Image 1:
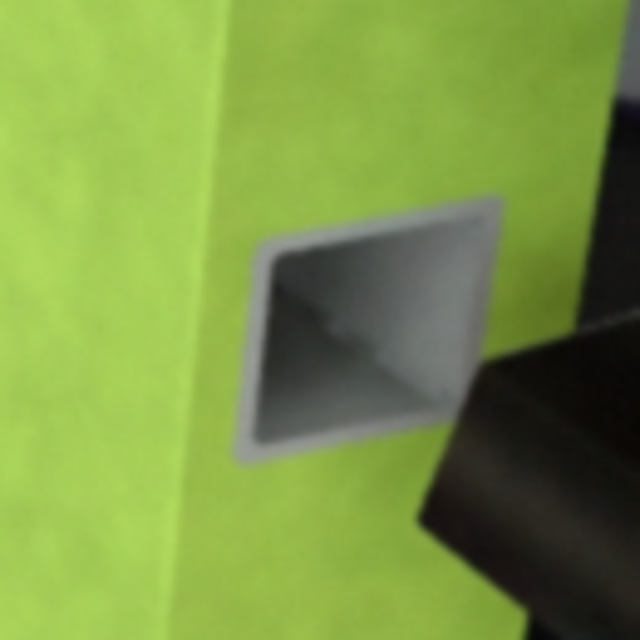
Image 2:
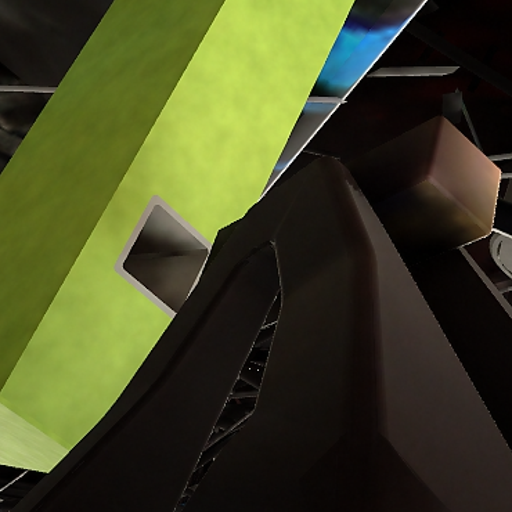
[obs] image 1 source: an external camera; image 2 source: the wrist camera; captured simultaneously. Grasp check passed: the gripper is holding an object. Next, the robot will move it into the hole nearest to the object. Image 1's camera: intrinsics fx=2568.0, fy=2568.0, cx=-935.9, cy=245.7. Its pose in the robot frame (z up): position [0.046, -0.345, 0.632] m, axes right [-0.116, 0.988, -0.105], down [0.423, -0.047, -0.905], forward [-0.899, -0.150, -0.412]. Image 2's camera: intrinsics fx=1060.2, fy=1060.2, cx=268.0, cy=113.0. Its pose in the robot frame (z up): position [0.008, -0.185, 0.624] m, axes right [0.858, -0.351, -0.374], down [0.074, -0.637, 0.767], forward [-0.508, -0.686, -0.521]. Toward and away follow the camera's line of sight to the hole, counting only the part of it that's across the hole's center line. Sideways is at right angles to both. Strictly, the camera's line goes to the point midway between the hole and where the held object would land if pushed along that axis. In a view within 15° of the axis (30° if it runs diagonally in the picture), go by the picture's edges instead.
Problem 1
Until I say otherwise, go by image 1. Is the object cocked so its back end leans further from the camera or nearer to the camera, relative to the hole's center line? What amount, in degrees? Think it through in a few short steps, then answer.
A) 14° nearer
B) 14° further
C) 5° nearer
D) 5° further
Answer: If it were straight, the object would be seen about 50° from end-on
It's seen about 64° from end-on
Its back end leans 64 - 50 = 14° further from the camera, so its leading end points nearer to the camera
Answer: B
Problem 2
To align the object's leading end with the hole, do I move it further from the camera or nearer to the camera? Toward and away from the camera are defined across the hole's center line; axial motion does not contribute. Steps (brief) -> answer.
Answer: Image 1: leading end at (528, 415), hole at (367, 331)
Image 2: leading end at (235, 280), hole at (167, 258)
Let g be the gap along the axis, d the offset away from image 1's camera, and s the offset downward in image 1
s ≈ -0.6 mm
In image 1 it looks 7.7 mm out along the axis: 0.72 g + 0.69 d = 7.7
In image 2 it looks 3.5 mm across the axis (down is positive): -0.96 d - 0.27 s = 3.5
Solving: g = 14.0 mm, d = -3.5 mm
Answer: Further
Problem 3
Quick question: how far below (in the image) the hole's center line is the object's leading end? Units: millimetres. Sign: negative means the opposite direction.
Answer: -0.6
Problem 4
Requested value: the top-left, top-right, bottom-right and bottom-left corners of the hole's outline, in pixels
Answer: (272, 254), (484, 213), (456, 405), (251, 447)
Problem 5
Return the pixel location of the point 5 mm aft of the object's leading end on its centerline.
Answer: (617, 479)
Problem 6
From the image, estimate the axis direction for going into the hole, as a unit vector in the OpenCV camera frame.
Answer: [-0.22, -0.38, 0.90]
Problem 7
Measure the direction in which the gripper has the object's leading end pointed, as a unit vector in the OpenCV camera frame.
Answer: [-0.38, -0.53, 0.75]
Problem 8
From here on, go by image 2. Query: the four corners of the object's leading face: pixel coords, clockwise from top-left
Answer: (217, 228), (274, 274), (254, 332), (194, 286)
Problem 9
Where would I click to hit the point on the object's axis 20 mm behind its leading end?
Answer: (339, 232)
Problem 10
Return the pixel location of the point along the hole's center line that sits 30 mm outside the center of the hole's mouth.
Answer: (318, 247)
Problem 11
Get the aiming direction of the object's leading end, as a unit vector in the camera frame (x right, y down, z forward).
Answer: [-0.65, 0.40, 0.65]
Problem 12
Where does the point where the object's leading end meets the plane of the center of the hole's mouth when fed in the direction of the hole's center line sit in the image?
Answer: (170, 283)
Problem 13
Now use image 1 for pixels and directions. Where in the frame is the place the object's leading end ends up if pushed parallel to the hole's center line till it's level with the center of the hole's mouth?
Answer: (330, 295)
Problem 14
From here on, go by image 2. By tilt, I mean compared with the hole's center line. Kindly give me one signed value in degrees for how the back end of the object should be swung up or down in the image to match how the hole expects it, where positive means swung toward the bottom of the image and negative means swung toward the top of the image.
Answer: +15°
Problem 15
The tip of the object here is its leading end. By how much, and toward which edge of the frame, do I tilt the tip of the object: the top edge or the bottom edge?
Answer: 15° toward the top edge
